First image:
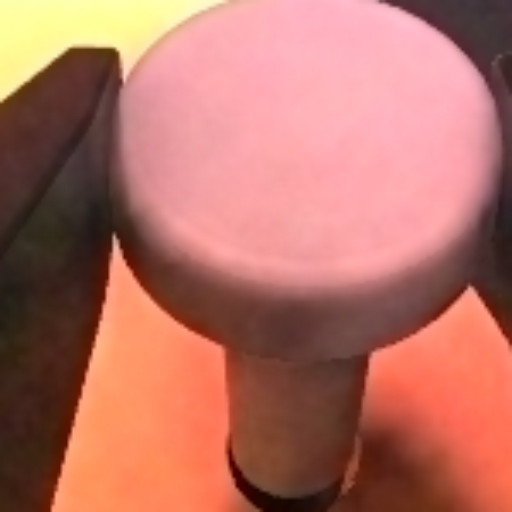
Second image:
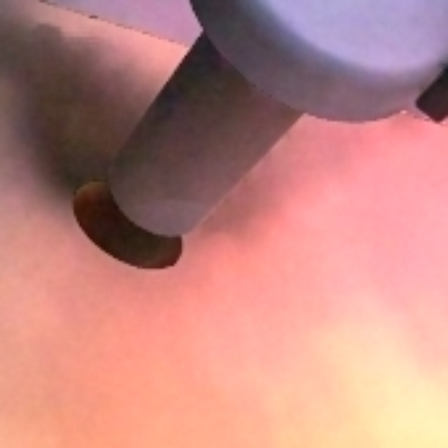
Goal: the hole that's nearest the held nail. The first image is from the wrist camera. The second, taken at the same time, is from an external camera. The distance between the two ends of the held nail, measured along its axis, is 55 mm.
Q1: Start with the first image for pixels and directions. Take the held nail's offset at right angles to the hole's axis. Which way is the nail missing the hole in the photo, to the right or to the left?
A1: It's missing it to the left.
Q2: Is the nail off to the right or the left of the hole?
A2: It's off to the left.
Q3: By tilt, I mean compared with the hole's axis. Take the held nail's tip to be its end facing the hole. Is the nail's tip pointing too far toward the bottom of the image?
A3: Yes
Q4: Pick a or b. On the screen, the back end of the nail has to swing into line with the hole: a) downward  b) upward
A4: a
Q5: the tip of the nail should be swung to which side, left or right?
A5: left
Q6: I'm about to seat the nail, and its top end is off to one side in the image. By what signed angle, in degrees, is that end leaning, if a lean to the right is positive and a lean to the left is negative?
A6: -4°
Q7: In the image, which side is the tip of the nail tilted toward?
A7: Right
